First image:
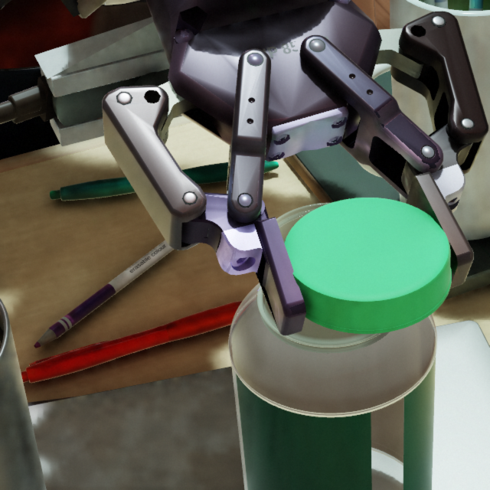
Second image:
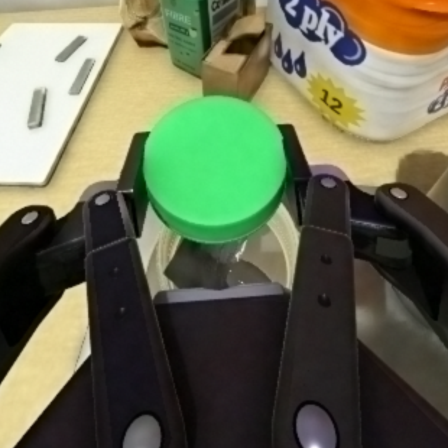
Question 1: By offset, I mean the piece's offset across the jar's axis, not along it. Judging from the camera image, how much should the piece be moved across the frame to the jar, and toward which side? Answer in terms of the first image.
13.3 mm toward the left

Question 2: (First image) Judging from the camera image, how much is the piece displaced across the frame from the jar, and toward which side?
13.3 mm toward the right

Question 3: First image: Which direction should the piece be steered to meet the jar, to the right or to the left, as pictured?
It should be steered to the left.

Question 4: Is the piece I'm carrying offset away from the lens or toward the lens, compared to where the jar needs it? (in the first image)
It's offset toward the lens.

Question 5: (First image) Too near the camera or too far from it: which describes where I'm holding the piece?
Too near the camera.
